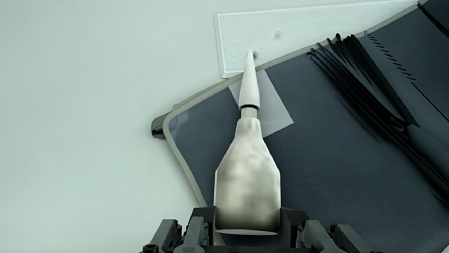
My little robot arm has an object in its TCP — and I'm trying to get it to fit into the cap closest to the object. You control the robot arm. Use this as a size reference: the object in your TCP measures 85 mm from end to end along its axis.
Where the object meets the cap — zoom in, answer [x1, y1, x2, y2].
[200, 80, 300, 180]
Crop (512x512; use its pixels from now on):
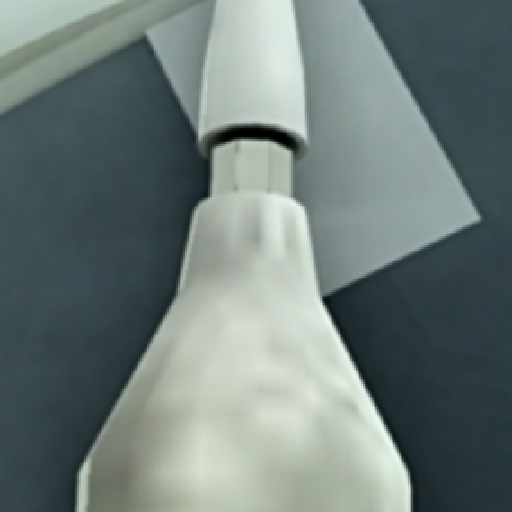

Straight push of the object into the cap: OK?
Yes. It's lined up and straight, so slide it straight in.

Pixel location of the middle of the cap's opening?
[252, 147]

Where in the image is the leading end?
[251, 156]

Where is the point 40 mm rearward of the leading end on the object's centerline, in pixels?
[245, 429]

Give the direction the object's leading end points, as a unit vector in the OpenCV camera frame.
[0.05, -0.93, 0.38]

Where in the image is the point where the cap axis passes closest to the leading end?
[252, 156]

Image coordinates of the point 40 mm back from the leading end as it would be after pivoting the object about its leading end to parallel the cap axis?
[247, 427]

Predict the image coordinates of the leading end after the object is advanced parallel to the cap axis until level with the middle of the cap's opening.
[251, 147]
